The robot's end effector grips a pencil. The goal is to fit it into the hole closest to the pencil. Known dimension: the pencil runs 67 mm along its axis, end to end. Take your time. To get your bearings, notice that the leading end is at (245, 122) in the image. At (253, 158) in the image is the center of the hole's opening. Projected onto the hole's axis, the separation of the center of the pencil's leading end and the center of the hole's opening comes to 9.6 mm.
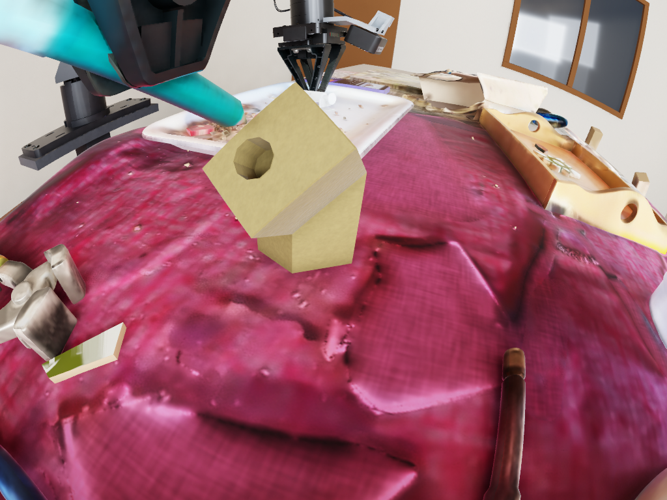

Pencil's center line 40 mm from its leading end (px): (130, 63)
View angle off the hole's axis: 28°
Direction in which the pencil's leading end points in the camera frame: [0.17, -0.14, 0.98]
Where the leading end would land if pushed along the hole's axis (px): (260, 132)
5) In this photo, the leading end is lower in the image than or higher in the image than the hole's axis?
Higher
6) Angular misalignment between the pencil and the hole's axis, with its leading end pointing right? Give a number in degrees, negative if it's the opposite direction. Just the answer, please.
-1
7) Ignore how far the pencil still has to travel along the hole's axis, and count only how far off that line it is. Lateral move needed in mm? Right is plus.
-2.1 mm
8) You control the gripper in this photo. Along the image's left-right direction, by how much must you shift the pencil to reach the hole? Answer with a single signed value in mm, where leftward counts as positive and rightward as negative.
+2.1 mm
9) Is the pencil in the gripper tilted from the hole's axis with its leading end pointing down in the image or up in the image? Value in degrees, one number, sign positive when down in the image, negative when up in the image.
-3
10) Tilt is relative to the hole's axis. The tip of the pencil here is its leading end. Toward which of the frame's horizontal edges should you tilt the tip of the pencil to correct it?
Toward the bottom edge
